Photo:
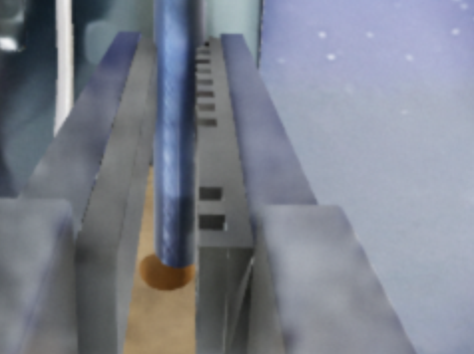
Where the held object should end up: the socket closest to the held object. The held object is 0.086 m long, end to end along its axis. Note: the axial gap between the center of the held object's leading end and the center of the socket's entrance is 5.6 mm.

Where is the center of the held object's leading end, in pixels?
(178, 251)
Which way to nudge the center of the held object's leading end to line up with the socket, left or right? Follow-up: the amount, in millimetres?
left, 2 mm
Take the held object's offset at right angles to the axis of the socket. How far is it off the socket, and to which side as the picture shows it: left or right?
2 mm to the right
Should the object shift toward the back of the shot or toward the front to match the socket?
Toward the back
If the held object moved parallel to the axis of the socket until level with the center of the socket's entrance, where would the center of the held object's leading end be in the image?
(178, 283)
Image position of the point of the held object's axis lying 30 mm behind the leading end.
(180, 71)
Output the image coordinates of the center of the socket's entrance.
(167, 269)
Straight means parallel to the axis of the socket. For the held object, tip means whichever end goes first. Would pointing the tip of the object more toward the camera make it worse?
No
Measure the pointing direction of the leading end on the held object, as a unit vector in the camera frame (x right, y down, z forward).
[-0.01, 0.99, 0.17]
